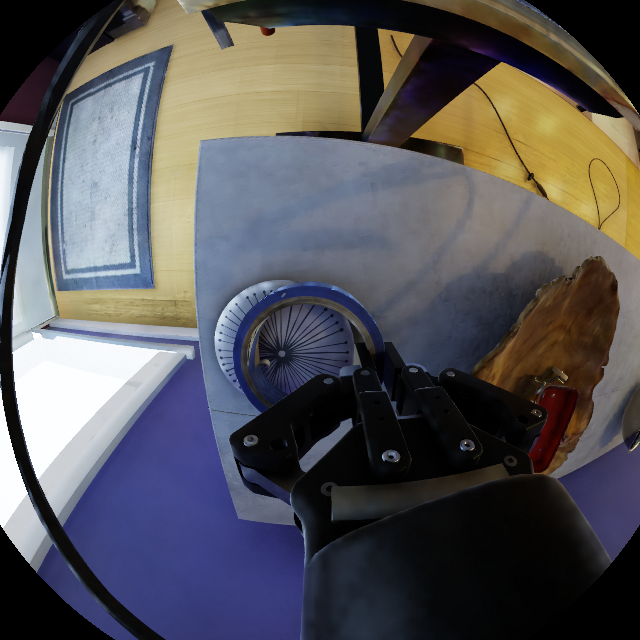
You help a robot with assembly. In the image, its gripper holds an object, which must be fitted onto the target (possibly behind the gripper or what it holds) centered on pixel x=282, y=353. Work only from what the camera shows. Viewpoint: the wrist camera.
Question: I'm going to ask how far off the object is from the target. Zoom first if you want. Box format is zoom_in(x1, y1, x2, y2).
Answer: zoom_in(130, 120, 490, 480)
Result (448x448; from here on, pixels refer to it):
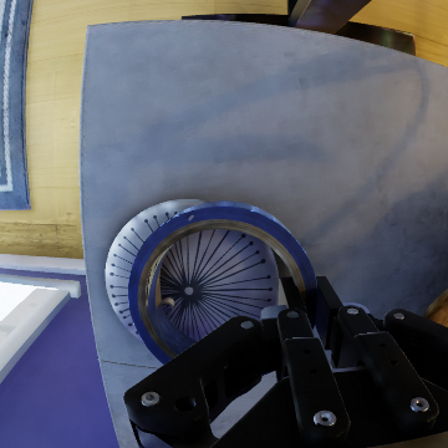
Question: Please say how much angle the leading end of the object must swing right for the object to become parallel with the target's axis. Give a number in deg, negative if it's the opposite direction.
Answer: -2
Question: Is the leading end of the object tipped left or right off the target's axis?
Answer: right
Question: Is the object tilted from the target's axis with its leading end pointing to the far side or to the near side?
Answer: far side
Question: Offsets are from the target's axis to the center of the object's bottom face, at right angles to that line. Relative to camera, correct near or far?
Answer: Far
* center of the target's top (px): (189, 290)
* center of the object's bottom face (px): (223, 287)
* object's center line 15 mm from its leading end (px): (222, 298)
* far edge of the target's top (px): (180, 358)
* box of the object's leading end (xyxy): [141, 201, 308, 359]
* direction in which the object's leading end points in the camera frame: [0.00, -0.24, 0.97]
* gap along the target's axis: 6.9 mm
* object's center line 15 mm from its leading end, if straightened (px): (223, 301)
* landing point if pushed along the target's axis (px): (224, 282)
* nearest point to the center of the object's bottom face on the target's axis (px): (187, 296)
